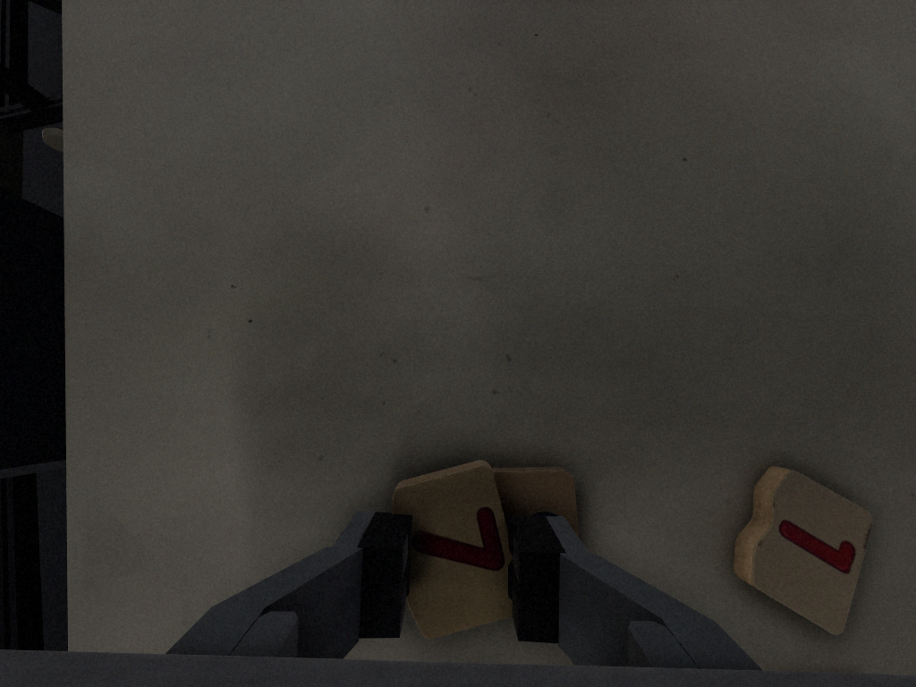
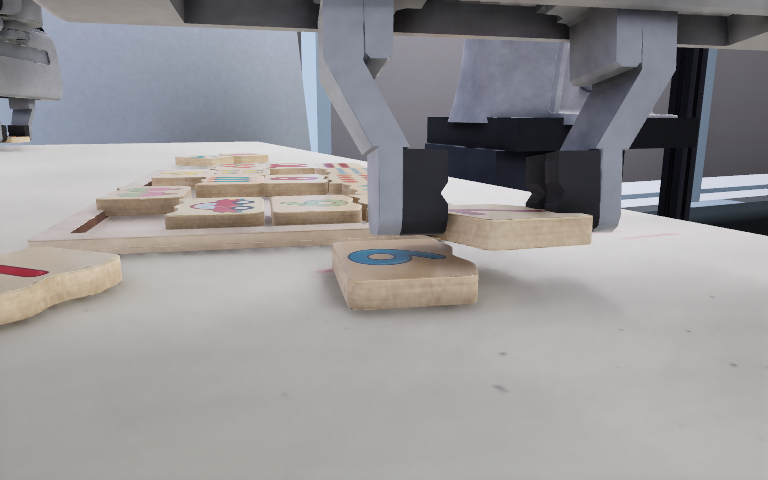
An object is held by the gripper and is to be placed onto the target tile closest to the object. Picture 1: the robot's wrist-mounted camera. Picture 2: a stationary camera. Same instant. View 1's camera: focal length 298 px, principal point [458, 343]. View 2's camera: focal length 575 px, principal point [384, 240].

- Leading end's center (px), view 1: [454, 538]
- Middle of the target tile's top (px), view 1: [529, 539]
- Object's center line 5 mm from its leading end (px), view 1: [454, 548]
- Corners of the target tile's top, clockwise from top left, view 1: [478, 471], [574, 470], [585, 612], [480, 614]
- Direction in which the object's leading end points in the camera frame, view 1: [0.00, 0.12, 0.99]
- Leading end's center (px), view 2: [495, 236]
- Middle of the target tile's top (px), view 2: [401, 256]
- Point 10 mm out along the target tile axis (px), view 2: [401, 211]
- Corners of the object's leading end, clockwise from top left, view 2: [403, 230], [500, 226], [603, 243], [489, 251]
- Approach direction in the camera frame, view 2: [0.00, 0.98, 0.21]
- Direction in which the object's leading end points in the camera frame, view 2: [-0.01, 0.99, 0.13]
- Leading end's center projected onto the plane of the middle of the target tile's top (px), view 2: [494, 254]
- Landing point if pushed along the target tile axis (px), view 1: [454, 531]

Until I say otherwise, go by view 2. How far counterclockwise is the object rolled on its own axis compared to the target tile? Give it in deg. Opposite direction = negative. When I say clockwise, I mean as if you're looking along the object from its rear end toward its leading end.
14

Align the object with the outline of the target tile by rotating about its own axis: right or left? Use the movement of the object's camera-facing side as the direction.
Left

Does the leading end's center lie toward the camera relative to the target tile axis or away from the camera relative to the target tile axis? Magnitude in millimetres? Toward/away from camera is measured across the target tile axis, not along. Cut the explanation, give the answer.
4 mm away

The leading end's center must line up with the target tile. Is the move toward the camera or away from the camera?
Toward

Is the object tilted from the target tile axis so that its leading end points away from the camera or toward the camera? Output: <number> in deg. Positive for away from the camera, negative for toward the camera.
-5

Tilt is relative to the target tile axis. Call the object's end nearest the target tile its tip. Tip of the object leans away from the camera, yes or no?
No

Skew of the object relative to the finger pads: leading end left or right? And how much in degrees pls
0 degrees

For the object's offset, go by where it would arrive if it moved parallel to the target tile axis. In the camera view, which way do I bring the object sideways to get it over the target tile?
To the left

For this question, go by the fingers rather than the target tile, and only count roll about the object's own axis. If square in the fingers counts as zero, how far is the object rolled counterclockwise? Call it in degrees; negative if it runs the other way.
16
